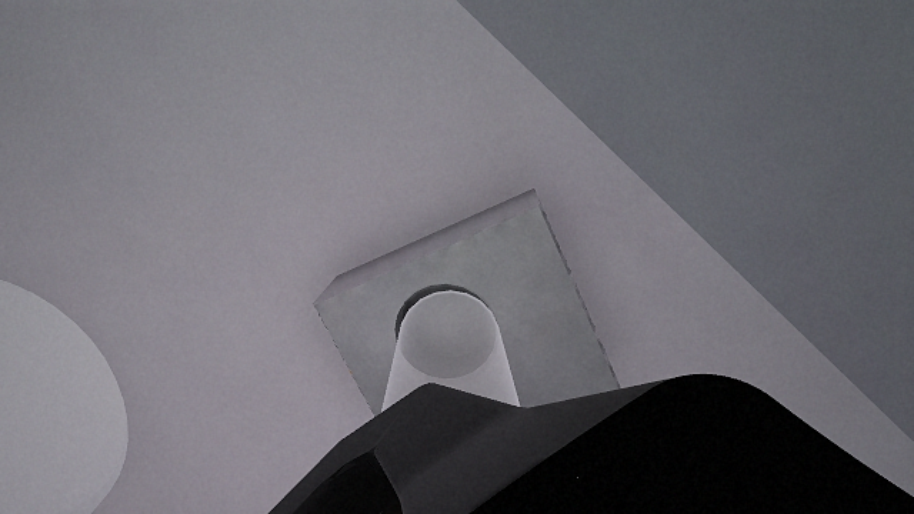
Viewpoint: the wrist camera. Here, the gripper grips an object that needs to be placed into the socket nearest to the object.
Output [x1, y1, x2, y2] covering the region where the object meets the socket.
[330, 220, 550, 440]
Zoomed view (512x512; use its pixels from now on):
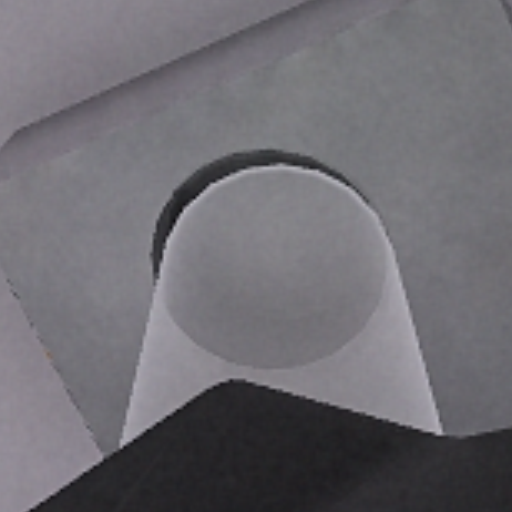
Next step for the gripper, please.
Swing the object's tail end 4 degrees left and 4 degrees away from the camera, pivoting on its leading end. Move the object 1 mm left. Then push it straight in.
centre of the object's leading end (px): (278, 272)
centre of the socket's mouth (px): (268, 262)
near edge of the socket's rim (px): (290, 151)
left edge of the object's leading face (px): (163, 252)
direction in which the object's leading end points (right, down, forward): [-0.02, -0.21, 0.98]
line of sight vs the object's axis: 20 degrees
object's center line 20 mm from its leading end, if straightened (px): (258, 375)
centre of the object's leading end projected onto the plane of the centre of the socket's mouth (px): (279, 264)
